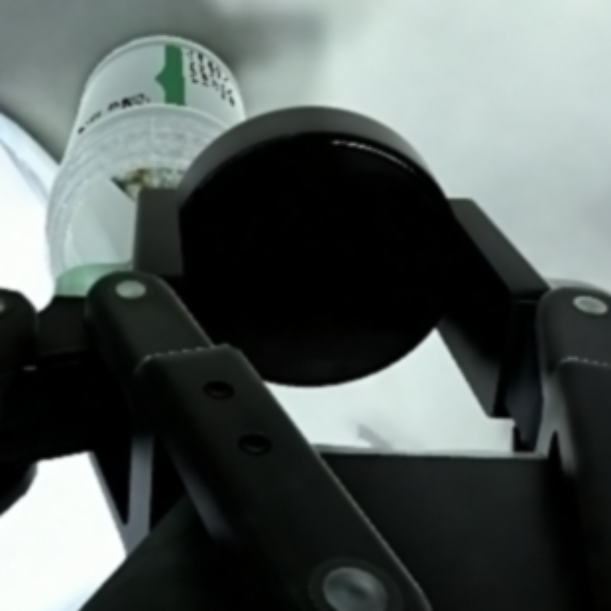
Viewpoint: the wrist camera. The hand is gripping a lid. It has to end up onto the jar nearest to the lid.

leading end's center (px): [303, 233]
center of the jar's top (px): [158, 258]
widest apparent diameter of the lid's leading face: 277 px
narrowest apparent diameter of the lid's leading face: 241 px
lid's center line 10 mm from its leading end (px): [310, 261]
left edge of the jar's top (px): [49, 273]
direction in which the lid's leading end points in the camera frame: [0.06, -0.38, 0.92]
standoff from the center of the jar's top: 6 mm
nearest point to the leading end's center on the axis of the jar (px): [157, 273]
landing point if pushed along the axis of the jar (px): [298, 220]
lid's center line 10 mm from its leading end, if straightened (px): [311, 257]

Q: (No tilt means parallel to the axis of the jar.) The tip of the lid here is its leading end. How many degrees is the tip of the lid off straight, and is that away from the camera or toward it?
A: 4°, toward the camera

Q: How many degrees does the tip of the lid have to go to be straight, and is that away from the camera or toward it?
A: 4°, away from the camera

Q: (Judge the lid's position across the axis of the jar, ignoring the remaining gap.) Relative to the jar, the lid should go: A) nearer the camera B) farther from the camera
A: B

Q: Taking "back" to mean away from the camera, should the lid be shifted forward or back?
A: back
